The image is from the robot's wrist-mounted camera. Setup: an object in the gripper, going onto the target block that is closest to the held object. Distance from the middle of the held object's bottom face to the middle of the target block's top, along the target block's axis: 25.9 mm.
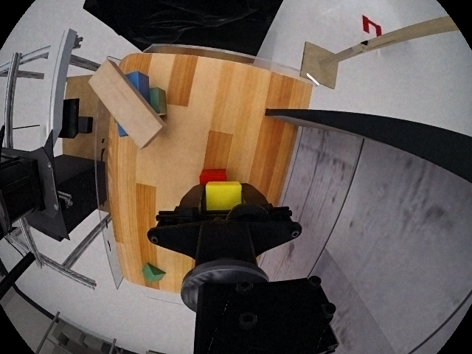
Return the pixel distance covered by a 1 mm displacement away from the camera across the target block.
0.8
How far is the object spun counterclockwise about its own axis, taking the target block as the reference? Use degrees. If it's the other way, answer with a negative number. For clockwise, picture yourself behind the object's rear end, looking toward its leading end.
-2
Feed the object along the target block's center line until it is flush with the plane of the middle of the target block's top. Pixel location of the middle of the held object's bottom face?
(223, 187)
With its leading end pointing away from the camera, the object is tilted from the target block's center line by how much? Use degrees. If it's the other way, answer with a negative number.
14
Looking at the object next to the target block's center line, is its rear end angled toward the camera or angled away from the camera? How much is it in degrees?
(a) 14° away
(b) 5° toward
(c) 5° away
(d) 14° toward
d
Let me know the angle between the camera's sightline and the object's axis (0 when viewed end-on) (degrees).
10°
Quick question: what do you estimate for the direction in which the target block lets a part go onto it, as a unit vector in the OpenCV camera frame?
[-0.08, -0.31, 0.95]
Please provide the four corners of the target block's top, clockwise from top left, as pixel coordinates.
(199, 176), (226, 175), (227, 199), (201, 200)
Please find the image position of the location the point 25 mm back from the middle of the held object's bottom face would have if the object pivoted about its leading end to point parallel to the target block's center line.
(223, 208)
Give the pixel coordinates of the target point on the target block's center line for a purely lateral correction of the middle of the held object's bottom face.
(212, 197)
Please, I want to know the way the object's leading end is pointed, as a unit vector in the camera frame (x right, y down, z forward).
[-0.08, -0.07, 0.99]
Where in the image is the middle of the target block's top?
(213, 188)
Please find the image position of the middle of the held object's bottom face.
(223, 196)
